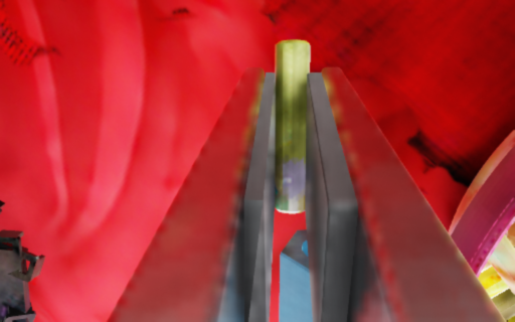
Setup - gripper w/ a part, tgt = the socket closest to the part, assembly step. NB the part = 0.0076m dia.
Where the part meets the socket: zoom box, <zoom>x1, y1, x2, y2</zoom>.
<zoom>180, 42, 460, 322</zoom>
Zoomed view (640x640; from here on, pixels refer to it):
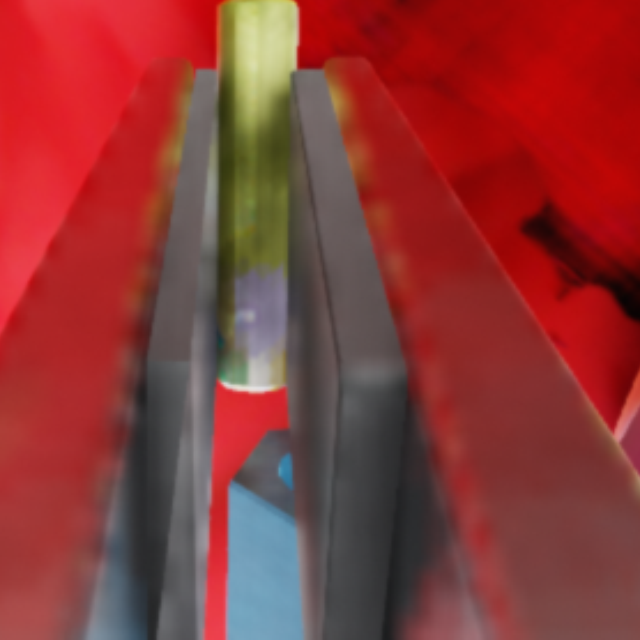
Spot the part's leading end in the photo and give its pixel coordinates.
[254, 384]
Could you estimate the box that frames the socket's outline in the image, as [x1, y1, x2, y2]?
[279, 440, 419, 509]
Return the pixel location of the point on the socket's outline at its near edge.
[350, 509]
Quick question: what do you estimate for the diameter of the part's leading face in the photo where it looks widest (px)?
75 px
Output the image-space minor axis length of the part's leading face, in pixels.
19 px
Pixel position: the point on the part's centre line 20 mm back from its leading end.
[255, 181]
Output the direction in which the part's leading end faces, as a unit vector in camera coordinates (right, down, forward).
[0.00, 0.99, 0.13]
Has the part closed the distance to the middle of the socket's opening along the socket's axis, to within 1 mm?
No
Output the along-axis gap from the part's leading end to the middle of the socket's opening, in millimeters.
6 mm
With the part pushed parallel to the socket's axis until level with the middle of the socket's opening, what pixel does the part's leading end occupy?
[252, 434]
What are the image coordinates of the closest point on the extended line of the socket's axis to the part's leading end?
[351, 418]
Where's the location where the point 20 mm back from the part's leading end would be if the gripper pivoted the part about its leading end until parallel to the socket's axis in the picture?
[259, 185]
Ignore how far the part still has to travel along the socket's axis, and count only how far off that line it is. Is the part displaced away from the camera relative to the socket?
Yes
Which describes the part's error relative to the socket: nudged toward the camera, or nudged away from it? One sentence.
It's nudged away from the camera.
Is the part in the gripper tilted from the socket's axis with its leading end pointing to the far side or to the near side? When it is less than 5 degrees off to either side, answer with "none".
Near side
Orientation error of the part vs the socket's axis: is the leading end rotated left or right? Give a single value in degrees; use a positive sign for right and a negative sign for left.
1
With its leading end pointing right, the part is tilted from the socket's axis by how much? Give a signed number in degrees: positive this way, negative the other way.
1
